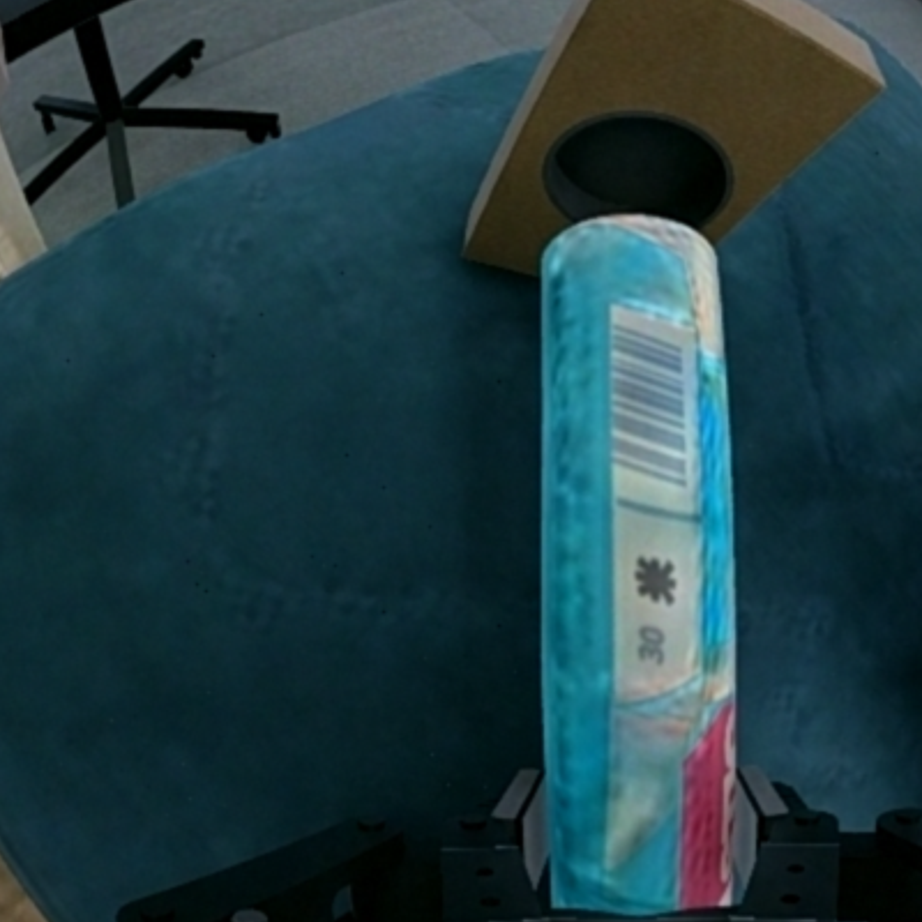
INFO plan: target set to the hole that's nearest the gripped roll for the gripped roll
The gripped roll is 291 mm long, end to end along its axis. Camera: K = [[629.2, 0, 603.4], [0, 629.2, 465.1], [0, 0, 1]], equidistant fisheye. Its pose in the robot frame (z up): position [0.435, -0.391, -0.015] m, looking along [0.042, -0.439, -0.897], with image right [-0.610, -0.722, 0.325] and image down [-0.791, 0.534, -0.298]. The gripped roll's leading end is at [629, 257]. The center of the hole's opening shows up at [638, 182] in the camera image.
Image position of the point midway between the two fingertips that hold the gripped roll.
[639, 813]

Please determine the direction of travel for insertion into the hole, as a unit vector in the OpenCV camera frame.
[0.03, -0.95, 0.32]

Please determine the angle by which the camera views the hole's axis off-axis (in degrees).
45

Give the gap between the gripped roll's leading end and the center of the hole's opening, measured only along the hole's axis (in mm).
29

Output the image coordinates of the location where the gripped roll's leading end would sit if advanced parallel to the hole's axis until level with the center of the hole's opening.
[630, 181]

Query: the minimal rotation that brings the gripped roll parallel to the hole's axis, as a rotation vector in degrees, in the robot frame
[4, 5, -5]

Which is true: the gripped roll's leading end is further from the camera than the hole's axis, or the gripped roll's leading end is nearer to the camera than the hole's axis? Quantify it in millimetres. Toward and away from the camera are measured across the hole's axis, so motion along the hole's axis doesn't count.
0 mm

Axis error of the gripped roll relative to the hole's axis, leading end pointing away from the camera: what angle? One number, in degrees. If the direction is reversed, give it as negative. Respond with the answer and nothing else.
-8

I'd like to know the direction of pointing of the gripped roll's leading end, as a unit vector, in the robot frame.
[0.79, -0.60, 0.11]

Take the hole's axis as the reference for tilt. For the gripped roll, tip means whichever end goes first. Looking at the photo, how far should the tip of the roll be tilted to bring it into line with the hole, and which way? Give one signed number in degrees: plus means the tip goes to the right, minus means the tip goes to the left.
2°

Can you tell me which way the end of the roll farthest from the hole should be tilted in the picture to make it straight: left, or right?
Left

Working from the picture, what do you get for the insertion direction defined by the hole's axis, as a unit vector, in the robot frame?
[0.74, -0.67, 0.00]
